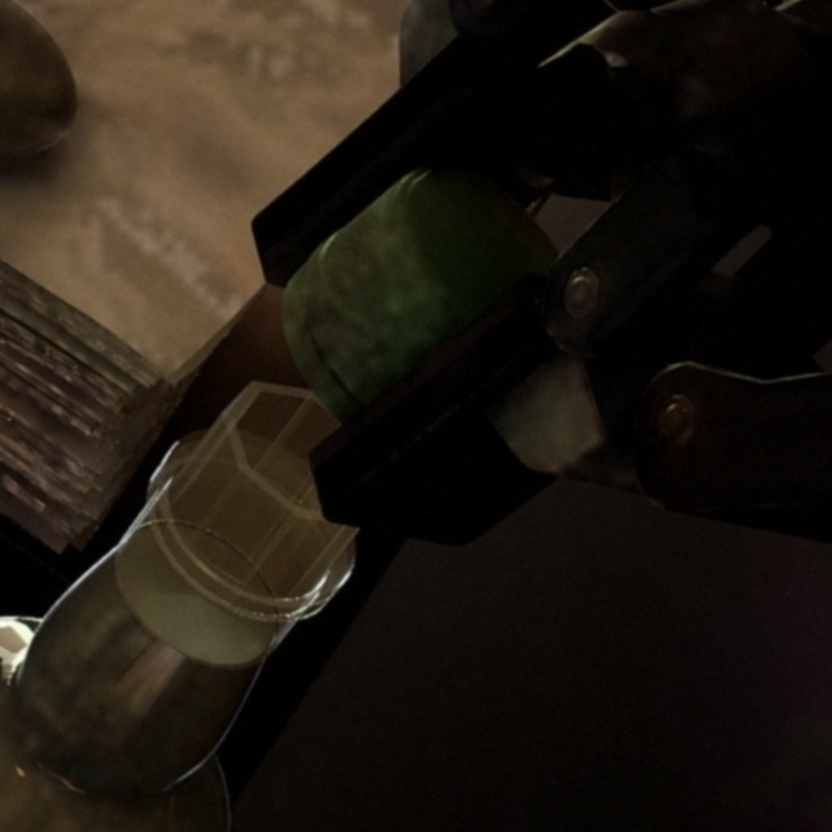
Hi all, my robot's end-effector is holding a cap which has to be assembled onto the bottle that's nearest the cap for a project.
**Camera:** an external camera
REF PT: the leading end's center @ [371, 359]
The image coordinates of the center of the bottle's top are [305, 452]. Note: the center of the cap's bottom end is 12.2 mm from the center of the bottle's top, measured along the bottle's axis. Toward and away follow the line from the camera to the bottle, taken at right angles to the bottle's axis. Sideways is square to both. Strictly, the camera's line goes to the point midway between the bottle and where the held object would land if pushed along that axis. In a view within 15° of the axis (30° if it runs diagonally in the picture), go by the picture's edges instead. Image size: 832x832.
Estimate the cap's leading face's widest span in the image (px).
232 px
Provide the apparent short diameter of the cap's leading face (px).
132 px
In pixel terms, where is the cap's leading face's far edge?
[411, 307]
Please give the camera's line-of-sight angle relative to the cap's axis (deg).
55°
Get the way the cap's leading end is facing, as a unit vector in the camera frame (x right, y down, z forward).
[-0.61, 0.53, 0.59]
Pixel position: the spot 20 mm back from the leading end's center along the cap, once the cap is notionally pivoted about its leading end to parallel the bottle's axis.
[465, 236]
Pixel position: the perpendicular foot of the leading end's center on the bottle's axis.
[360, 381]
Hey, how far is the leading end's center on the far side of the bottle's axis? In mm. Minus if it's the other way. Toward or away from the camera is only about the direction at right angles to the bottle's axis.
+4
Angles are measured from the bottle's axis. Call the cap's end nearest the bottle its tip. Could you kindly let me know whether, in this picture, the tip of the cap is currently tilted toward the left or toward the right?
The tip is tilted toward the left.
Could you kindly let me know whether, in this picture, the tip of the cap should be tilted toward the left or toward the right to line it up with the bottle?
The tip should be tilted toward the right.
